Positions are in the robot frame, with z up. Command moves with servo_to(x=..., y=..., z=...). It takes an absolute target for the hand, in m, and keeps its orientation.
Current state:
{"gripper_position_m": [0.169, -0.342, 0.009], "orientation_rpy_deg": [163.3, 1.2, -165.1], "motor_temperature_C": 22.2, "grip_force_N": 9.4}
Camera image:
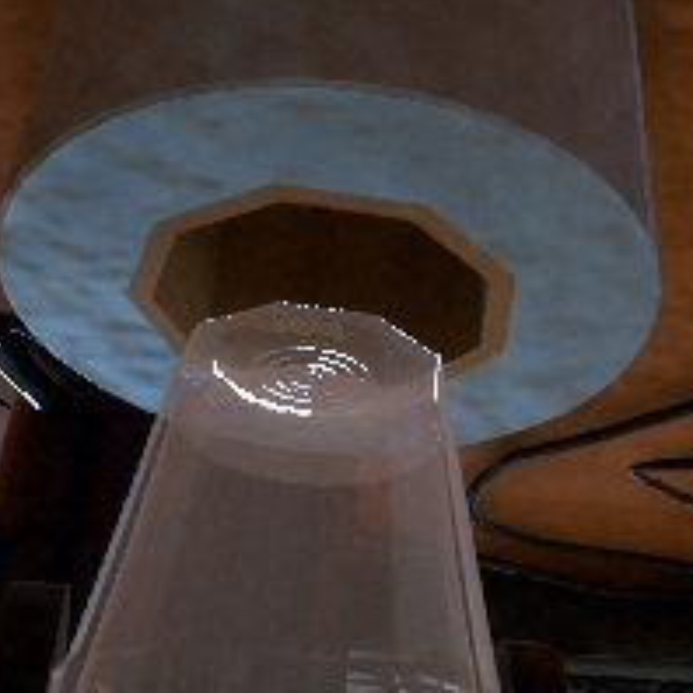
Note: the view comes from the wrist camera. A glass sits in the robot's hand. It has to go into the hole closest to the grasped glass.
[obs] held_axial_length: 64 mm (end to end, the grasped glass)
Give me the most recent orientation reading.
[163.3, 1.2, -165.1]

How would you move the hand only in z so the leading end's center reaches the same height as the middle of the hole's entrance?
servo_to(x=0.169, y=-0.342, z=-0.008)

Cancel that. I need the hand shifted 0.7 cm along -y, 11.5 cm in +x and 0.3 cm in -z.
servo_to(x=0.284, y=-0.349, z=0.006)
